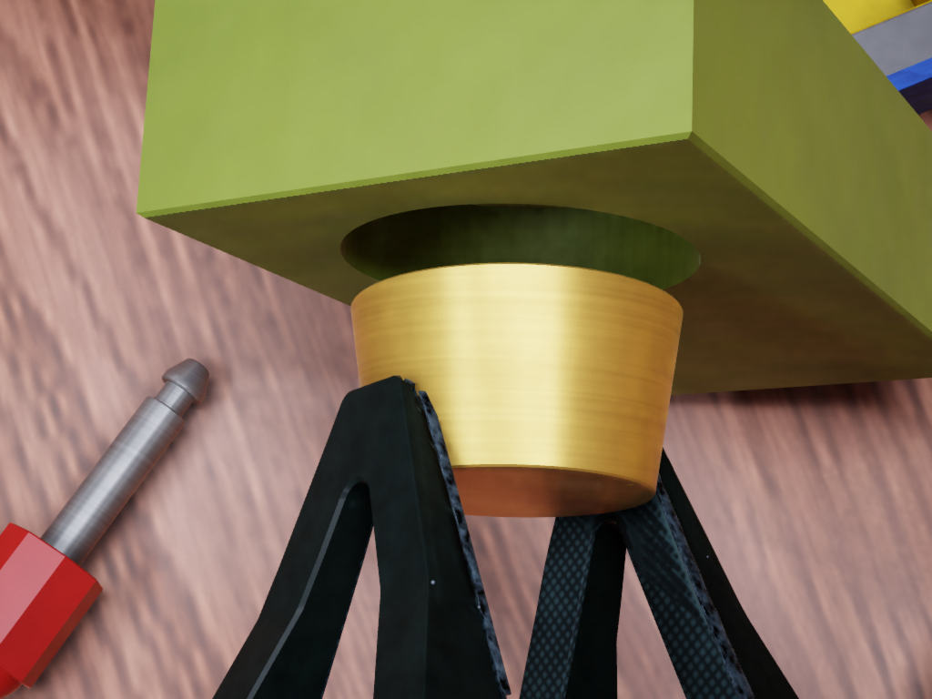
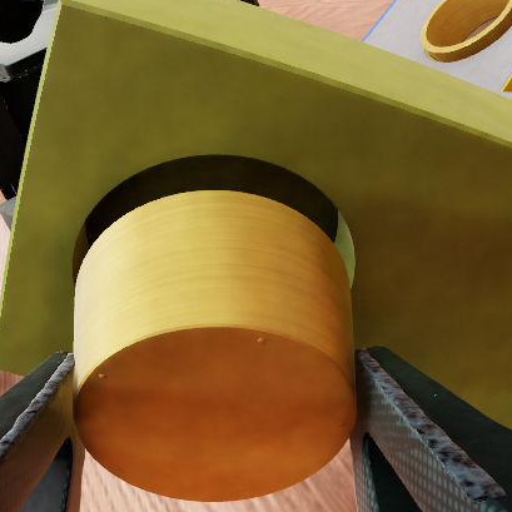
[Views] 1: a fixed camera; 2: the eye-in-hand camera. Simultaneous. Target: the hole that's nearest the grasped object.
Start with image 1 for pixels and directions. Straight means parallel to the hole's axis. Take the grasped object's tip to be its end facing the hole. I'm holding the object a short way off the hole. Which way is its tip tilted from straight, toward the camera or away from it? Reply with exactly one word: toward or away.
away

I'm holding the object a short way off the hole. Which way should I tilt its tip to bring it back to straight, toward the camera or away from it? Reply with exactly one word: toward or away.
toward
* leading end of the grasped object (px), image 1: (516, 312)
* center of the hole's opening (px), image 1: (519, 259)
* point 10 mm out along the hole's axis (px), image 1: (517, 321)
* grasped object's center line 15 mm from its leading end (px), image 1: (514, 407)
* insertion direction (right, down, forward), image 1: [0.04, -0.97, 0.22]
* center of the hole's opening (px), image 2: (214, 281)
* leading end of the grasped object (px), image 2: (213, 310)
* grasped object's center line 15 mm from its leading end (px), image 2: (214, 367)
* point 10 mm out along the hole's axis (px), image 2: (215, 315)
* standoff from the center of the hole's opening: 9 mm
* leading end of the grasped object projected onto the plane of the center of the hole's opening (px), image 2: (212, 280)
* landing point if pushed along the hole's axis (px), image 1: (518, 258)

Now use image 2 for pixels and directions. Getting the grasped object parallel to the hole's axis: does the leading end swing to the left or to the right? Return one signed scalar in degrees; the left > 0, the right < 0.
1
